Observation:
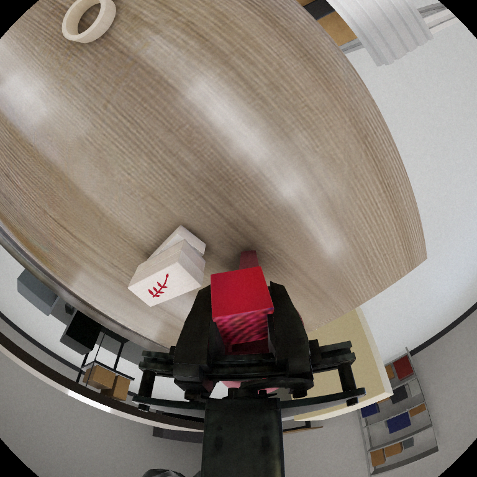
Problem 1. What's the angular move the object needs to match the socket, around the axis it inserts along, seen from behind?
8 degrees clockwise
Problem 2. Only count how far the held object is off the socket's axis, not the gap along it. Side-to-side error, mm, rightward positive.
-3.5 mm
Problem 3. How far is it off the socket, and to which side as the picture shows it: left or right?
3.5 mm to the left
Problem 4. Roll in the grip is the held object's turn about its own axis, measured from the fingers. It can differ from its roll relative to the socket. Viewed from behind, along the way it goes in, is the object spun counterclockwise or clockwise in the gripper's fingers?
counterclockwise
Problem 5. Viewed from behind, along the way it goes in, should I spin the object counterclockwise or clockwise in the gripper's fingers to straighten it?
clockwise
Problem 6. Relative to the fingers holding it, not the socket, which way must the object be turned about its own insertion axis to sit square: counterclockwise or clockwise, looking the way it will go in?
Clockwise
